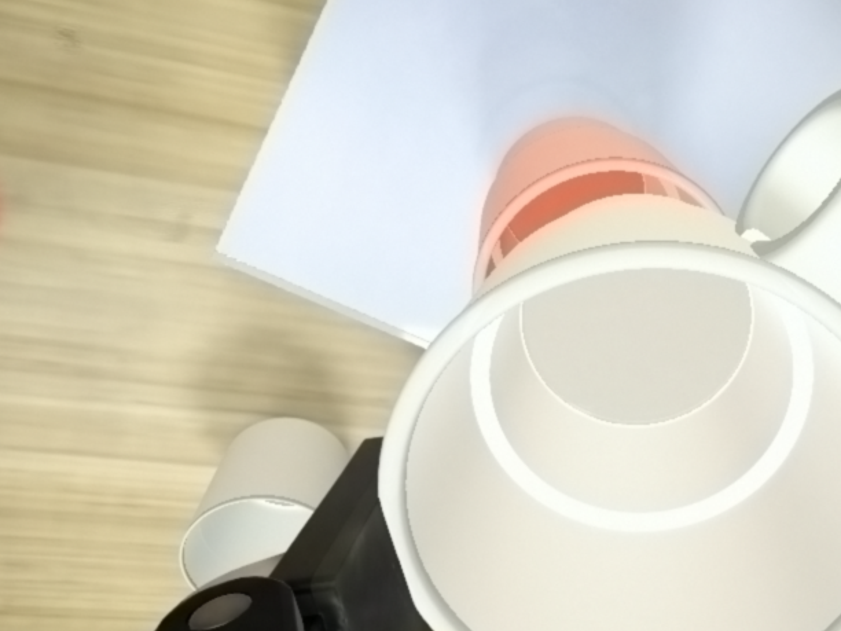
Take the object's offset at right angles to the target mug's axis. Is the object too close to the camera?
Yes.

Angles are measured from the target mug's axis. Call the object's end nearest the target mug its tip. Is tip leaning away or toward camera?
away

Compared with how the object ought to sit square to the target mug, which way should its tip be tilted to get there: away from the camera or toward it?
Toward it

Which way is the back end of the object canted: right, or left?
It's canted left.

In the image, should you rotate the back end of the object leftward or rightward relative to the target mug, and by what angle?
Rightward, 6°
